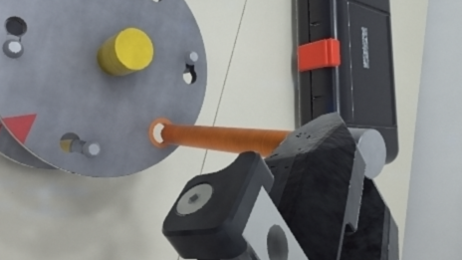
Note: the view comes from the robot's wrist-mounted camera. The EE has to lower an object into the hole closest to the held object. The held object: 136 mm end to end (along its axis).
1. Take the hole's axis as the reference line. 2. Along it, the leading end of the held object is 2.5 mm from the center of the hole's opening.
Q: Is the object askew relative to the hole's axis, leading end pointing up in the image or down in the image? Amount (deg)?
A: Up, 4.5°
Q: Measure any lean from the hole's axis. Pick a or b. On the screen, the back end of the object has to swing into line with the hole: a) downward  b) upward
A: b
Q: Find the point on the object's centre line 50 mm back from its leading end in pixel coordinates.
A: (215, 138)
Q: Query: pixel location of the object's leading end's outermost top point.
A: (166, 125)
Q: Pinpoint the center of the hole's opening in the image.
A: (162, 132)
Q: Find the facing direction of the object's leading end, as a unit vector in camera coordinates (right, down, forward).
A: [-0.56, 0.03, 0.83]
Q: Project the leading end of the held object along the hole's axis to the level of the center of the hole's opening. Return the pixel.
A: (164, 133)
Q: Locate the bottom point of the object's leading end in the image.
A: (167, 141)
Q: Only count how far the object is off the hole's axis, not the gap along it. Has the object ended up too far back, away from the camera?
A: Yes
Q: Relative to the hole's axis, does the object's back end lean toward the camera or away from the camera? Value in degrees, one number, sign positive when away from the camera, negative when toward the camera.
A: -1.4
